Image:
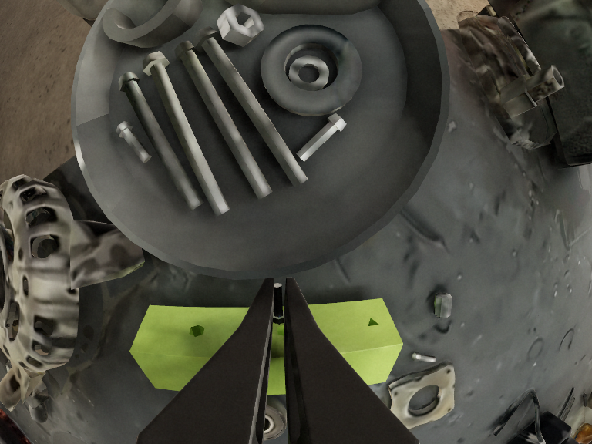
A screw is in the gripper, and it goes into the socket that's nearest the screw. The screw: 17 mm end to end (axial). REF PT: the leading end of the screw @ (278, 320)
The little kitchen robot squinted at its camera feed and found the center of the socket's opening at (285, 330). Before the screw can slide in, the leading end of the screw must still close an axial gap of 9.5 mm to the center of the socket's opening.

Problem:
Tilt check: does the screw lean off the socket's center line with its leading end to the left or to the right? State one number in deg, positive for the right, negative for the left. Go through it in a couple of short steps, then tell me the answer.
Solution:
Leading end at (278, 320)
10 mm back along its center line: (277, 299)
If it were straight, that would be at (278, 303)
The difference has a component of 0.1 px to the left
At about 2.59 px/mm, that's 0.1 / 2.59 = 0.0 mm
Its rear end leans asin(0.0 / 10) = 0° that way
So: 0
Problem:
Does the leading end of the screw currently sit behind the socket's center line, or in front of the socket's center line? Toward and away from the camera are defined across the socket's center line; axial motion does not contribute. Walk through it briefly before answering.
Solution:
Leading end at (278, 320), socket at (285, 330)
Gap along the axis ≈ 9.5 mm
Pushed straight in, it lands at (279, 335)
Its miss has a component of 4.2 px toward the viewer
Scale that way ≈ 1.74 px/mm
Offset = 4.2 / 1.74 = 2.4 mm
So: in front
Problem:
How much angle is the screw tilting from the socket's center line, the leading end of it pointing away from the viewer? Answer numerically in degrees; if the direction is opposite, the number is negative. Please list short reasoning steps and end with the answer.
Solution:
Leading end at (278, 320)
10 mm back along its center line: (277, 299)
If it were straight, that would be at (278, 303)
The difference has a component of 4.0 px away from the viewer
At about 1.77 px/mm, that's 4.0 / 1.77 = 2.3 mm
Its rear end leans asin(2.3 / 10) = 13° that way, so its leading end points toward the viewer
So: -13
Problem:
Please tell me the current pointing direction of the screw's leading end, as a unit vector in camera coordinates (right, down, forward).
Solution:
[0.02, 0.97, 0.24]
